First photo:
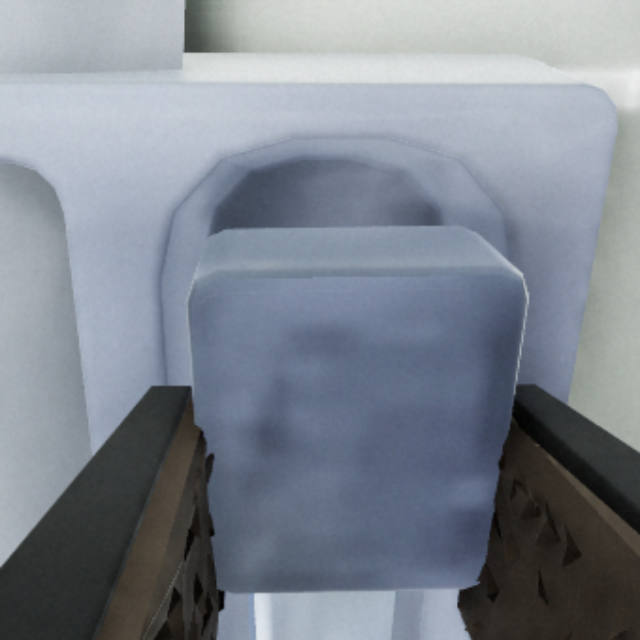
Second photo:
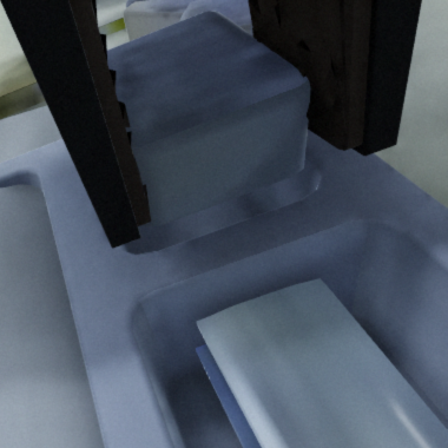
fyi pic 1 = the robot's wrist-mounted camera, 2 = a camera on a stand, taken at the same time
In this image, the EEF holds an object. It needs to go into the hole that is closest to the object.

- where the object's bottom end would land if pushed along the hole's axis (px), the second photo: (189, 169)
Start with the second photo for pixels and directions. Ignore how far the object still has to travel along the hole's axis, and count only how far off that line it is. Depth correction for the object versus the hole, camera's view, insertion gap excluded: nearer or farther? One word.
farther
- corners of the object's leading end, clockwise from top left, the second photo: (96, 137), (220, 89), (309, 177), (145, 238)
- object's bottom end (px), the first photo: (337, 376)
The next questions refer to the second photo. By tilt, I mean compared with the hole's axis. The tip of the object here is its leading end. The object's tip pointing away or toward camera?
away
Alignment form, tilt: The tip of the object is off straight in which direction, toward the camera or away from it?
The tip is off straight by 2° away from the camera.
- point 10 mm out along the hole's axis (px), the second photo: (178, 120)
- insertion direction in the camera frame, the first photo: [-0.01, -0.44, 0.90]
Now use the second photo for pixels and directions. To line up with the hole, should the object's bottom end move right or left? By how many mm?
left, 0.5 mm
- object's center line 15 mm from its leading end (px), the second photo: (177, 80)
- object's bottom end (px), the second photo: (187, 154)
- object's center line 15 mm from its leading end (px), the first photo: (351, 441)
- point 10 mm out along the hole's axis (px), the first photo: (342, 384)
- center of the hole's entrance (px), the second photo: (186, 164)
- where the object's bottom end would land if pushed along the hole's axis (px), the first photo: (335, 365)
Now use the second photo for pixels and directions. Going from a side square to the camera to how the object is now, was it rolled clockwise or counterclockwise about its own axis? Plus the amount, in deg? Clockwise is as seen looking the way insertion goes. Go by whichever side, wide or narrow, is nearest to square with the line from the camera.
counterclockwise, 18°
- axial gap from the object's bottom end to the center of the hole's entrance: 3.5 mm
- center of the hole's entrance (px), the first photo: (335, 351)
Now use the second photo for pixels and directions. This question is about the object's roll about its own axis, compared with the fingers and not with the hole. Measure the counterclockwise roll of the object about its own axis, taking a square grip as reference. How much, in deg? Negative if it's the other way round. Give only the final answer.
1
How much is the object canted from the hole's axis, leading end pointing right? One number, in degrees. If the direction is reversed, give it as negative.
-1
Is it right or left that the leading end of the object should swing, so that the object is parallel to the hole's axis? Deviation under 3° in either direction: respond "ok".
ok
